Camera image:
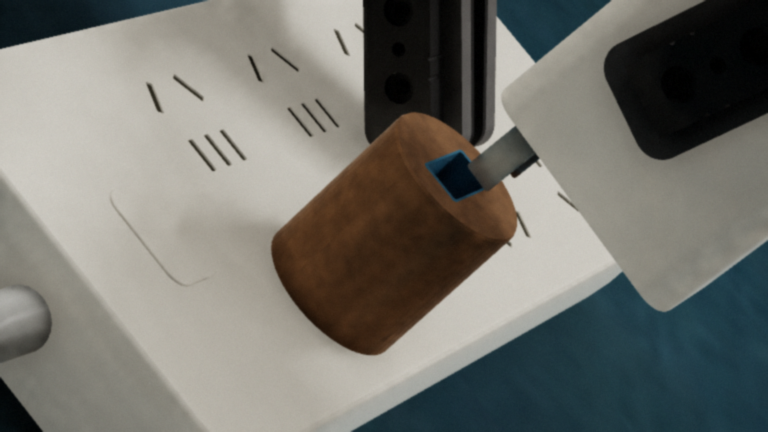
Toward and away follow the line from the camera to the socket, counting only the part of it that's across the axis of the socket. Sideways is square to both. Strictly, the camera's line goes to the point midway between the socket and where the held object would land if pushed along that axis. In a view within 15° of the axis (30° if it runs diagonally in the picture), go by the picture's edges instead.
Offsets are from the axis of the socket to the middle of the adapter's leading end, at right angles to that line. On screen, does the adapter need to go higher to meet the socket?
Yes

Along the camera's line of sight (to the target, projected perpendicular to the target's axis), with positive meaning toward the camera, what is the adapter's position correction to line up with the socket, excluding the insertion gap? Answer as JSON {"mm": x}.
{"mm": 1.9}

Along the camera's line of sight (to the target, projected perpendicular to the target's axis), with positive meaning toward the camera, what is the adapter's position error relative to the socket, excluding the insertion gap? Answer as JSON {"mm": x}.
{"mm": -1.9}

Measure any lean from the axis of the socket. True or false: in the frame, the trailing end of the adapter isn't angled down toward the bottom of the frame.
False

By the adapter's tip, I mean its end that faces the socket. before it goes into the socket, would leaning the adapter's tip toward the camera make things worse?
no

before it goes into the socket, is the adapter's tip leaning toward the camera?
no

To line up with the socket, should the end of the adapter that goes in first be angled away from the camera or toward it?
toward
